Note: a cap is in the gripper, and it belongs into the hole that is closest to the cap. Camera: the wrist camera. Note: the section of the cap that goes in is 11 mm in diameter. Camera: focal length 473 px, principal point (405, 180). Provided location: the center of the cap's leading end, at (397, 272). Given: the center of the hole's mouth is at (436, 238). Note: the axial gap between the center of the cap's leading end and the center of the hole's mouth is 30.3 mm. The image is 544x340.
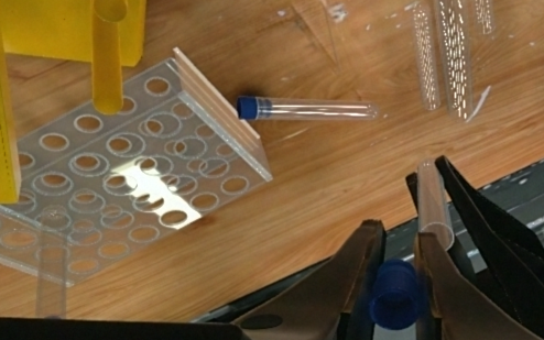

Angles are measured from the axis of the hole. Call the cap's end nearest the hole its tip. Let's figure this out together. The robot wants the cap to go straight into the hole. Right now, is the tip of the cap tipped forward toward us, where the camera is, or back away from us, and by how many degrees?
Forward toward us, 2 degrees.
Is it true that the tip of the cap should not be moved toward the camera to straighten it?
Yes
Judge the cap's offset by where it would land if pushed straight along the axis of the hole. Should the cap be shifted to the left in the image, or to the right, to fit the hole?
It should be shifted to the right.
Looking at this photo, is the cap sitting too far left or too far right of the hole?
It's sitting too far left.
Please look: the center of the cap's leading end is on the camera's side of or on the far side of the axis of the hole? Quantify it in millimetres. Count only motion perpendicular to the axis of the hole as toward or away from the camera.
5.3 mm to the camera's side
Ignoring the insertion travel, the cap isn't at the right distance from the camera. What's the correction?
Move it farther from the camera.
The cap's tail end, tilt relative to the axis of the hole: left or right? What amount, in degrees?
1° left
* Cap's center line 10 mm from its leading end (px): (395, 294)
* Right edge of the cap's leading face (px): (416, 272)
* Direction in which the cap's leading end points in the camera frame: [0.02, -0.39, 0.92]
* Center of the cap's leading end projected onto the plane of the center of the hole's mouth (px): (399, 225)
